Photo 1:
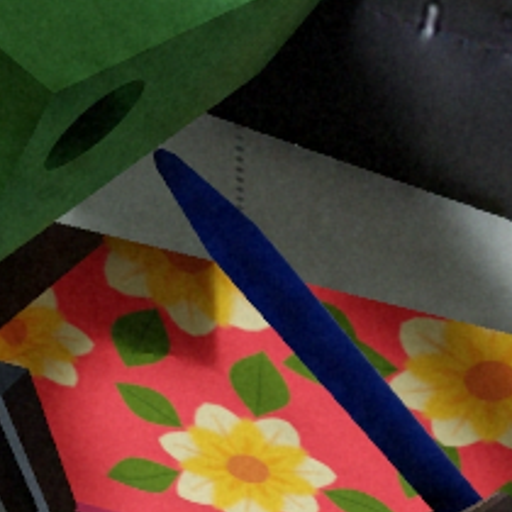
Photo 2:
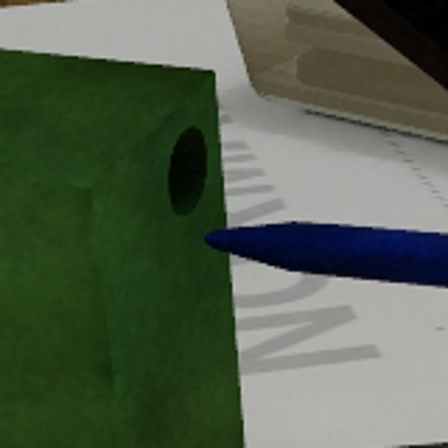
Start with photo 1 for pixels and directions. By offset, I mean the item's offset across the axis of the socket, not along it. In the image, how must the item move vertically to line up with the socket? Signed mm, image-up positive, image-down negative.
-1.9 mm
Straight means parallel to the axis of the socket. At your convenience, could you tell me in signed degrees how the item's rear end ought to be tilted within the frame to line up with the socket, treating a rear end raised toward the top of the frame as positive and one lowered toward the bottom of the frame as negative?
+9°
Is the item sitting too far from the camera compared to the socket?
Yes
